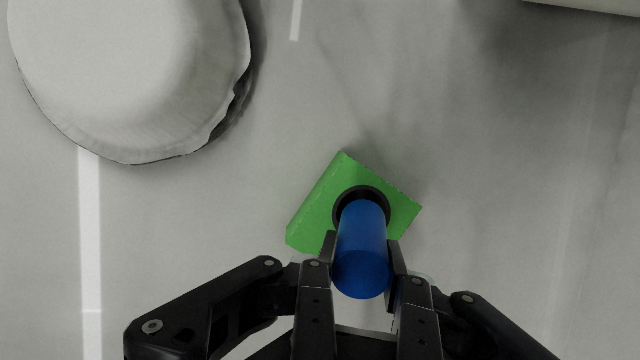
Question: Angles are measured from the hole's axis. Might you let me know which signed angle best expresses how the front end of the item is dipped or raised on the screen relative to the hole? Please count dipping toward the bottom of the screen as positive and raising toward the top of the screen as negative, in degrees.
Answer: -9.4°

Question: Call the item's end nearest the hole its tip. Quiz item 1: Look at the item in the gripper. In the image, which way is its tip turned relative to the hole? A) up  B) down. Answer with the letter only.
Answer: A

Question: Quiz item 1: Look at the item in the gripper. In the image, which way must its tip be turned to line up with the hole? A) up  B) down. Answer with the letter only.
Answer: B

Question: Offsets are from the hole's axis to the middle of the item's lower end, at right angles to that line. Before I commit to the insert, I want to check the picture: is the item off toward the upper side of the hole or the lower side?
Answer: It's off toward the lower side in the picture.

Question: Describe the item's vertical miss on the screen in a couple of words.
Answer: Too far down

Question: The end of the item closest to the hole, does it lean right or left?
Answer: It leans right.

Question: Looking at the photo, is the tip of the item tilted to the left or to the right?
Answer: To the right.
